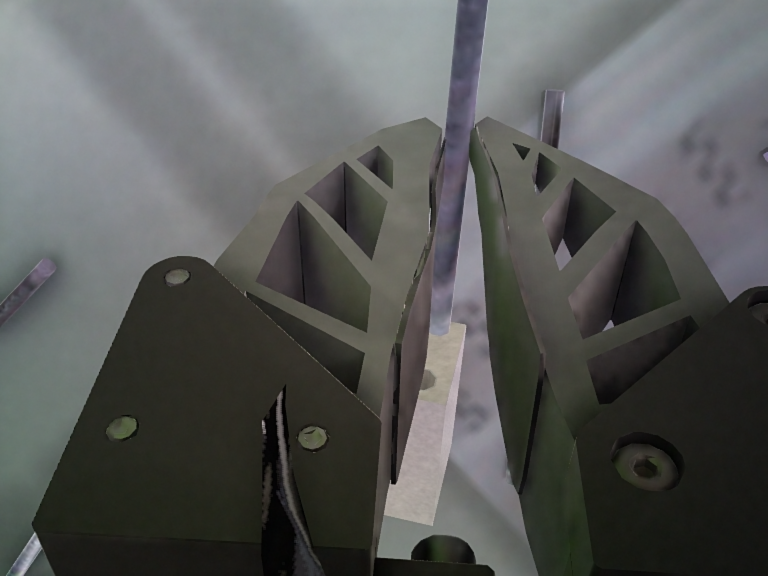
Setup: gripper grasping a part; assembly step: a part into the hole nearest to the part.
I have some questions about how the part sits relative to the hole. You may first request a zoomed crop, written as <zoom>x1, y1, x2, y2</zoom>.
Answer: <zoom>330, 210, 590, 470</zoom>
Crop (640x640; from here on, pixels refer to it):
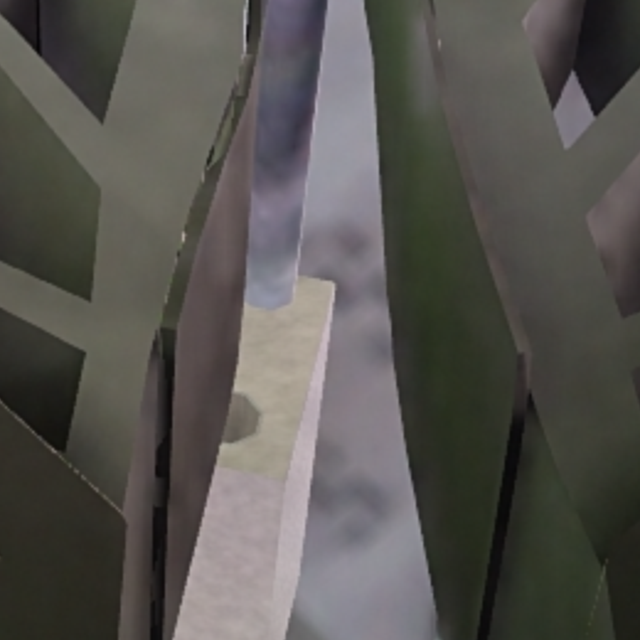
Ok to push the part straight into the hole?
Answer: No. Swing the part's back end 3.2° toward the viewer, pivoting on its leading end. Shift the part 0.26 cm to the left and 0.27 cm away from the viewer. Then guide it straight in.
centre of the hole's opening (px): (224, 416)
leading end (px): (266, 290)
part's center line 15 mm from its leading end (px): (282, 140)
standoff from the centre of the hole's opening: 1.80 cm
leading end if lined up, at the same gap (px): (236, 265)
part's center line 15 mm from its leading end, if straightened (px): (280, 146)
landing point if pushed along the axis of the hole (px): (251, 442)
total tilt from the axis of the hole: 3.3°
